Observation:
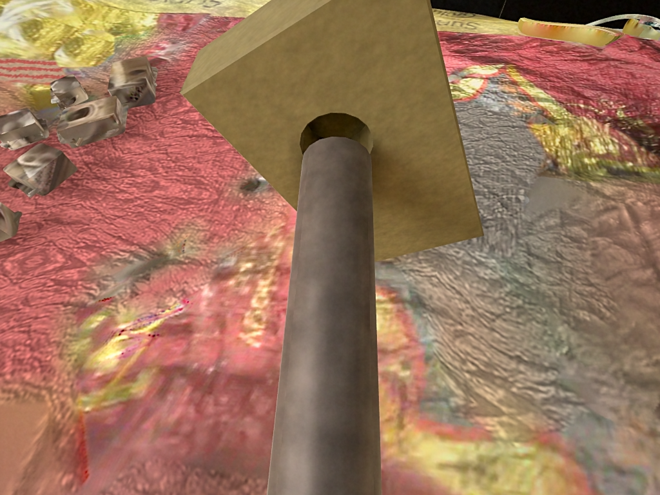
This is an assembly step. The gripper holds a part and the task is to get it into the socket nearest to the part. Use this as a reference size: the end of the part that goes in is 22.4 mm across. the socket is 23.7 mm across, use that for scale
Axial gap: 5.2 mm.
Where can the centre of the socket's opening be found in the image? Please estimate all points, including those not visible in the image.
(336, 145)
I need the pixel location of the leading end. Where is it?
(336, 163)
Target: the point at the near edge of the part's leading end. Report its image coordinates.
(337, 136)
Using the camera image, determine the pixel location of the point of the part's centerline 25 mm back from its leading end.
(334, 229)
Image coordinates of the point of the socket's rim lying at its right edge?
(373, 145)
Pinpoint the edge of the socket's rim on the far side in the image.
(336, 172)
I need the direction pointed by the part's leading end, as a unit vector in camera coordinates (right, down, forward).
[0.04, -0.88, 0.48]
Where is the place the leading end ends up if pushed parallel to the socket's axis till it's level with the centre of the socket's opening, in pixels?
(336, 152)
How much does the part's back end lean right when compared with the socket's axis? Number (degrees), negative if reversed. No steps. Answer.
-1
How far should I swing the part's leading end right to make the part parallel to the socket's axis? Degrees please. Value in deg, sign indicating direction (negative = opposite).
-1
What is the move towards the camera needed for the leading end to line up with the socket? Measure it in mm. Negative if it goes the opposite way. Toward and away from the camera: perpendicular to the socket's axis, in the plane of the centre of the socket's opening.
+3.1
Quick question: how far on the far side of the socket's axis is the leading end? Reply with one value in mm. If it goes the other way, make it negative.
+3.1
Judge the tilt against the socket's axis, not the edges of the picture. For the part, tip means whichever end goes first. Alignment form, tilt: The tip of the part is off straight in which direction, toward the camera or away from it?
The tip is off straight by 4° toward the camera.
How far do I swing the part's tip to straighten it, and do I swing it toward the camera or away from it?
4°, away from the camera
